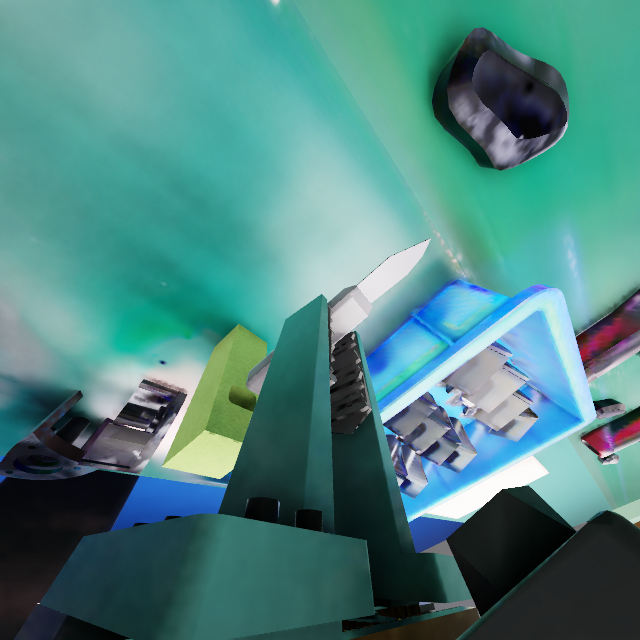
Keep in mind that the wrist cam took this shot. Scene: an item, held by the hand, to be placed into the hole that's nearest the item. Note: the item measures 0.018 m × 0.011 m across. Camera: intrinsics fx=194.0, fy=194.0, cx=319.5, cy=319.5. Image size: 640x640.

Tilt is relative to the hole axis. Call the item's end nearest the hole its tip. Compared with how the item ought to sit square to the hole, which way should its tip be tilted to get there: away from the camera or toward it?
Away from the camera
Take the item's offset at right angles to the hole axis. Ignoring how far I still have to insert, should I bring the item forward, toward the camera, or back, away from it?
I should bring it back.
